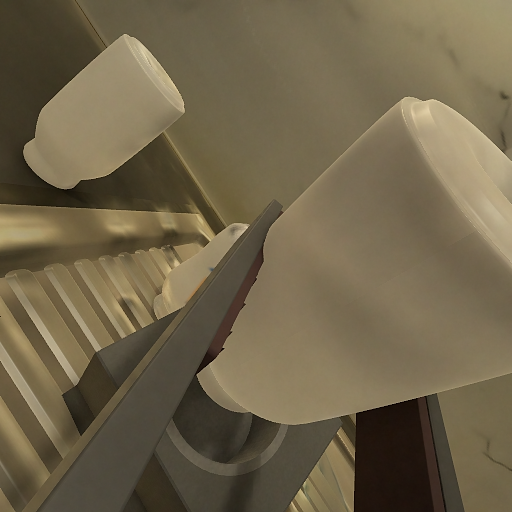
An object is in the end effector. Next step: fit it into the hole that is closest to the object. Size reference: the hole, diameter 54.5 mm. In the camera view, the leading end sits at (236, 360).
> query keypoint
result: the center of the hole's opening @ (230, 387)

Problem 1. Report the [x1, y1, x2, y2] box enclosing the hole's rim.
[166, 325, 284, 463]
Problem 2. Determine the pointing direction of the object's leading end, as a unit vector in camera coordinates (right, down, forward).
[-0.52, 0.51, 0.68]
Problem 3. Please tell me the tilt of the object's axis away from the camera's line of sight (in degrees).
34 degrees
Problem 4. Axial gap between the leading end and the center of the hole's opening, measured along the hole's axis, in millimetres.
17.1 mm
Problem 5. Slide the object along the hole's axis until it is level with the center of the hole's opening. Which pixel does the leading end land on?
(217, 373)
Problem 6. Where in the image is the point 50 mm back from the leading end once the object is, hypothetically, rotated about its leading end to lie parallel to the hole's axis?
(322, 303)
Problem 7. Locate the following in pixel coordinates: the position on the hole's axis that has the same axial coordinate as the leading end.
(251, 375)
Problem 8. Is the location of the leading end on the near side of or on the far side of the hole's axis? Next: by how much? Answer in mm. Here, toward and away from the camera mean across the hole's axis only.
near side, 2.8 mm
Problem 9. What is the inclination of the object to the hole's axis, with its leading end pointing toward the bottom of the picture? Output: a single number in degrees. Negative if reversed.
-1
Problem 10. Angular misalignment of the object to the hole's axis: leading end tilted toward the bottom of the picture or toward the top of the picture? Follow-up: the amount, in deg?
up, 1 degree
